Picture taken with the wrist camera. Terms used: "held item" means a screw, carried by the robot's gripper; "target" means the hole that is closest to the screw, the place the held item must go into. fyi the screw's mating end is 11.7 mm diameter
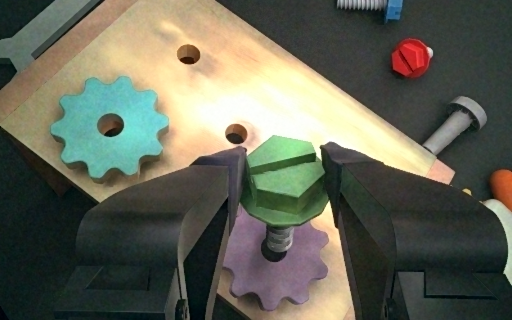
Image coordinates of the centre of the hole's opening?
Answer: (274, 248)

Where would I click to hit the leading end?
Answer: (277, 241)

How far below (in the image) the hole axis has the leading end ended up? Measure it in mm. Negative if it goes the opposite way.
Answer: -2

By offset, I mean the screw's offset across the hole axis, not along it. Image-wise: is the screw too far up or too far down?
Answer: Too far up

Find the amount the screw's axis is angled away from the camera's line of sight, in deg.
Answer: 27

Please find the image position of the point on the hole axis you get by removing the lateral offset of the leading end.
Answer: (275, 247)

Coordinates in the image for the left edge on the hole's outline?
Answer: (260, 248)

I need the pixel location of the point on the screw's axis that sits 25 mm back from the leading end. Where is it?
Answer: (280, 213)

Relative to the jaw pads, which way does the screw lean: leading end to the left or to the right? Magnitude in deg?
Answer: 2° left

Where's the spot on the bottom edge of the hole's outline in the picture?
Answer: (274, 262)

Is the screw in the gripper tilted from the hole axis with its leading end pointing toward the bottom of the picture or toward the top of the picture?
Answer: down

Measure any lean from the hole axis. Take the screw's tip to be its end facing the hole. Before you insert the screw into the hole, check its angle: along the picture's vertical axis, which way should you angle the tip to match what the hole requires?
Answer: Up

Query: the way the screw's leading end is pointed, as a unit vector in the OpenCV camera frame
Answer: [0.01, 0.60, 0.80]

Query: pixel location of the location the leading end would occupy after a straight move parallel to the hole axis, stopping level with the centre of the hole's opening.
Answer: (276, 243)

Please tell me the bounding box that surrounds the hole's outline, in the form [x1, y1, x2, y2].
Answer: [261, 235, 287, 262]

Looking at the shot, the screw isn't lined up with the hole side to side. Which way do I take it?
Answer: Left

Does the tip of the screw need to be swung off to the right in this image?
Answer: No.

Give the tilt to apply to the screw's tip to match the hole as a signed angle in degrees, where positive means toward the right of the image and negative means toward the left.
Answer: -9°

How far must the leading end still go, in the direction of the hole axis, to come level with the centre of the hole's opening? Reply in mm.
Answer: Can't tell exactly when looking along the axis: about 1 to 22 mm. A side view would settle it.
